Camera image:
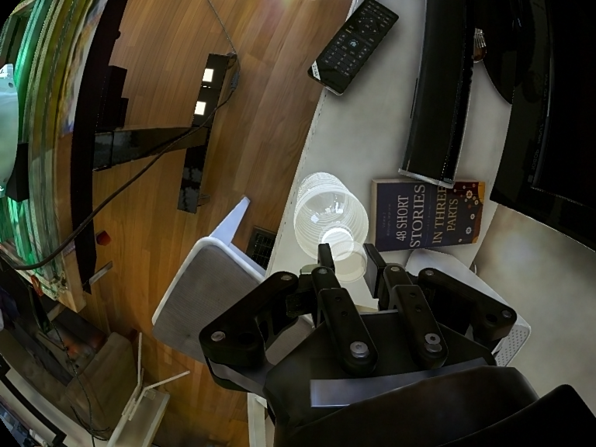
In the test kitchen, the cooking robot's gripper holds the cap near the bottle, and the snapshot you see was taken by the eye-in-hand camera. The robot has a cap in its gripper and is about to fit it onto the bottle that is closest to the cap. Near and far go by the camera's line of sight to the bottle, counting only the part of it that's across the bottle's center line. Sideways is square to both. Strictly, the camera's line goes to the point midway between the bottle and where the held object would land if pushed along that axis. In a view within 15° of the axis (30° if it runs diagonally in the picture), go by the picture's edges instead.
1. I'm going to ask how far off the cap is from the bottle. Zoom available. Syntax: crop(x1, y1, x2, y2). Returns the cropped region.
crop(280, 210, 380, 310)
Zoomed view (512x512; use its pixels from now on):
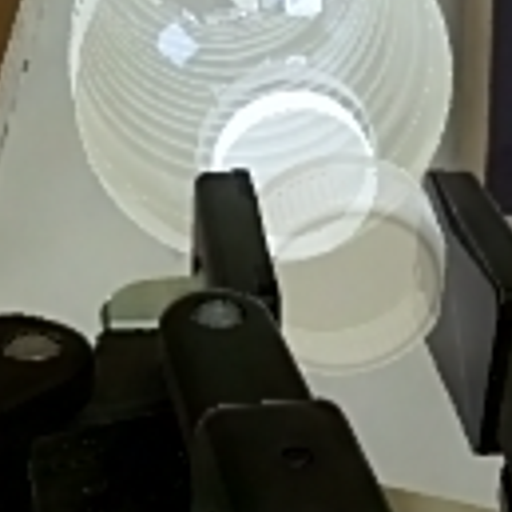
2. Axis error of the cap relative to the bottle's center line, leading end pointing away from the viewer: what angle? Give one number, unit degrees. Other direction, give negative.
-5.3
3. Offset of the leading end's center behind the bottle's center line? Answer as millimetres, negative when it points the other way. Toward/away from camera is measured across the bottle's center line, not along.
9
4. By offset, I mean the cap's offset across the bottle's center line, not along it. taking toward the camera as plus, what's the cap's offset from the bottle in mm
-9 mm
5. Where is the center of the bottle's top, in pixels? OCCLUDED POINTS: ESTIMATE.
[296, 185]
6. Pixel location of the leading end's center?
[335, 246]
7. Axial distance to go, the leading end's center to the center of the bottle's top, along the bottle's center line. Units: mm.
3 mm
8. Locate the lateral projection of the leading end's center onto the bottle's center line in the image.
[300, 196]
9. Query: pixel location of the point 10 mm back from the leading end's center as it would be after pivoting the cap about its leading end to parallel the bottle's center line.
[347, 281]
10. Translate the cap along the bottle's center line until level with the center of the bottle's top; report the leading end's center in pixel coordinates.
[331, 235]
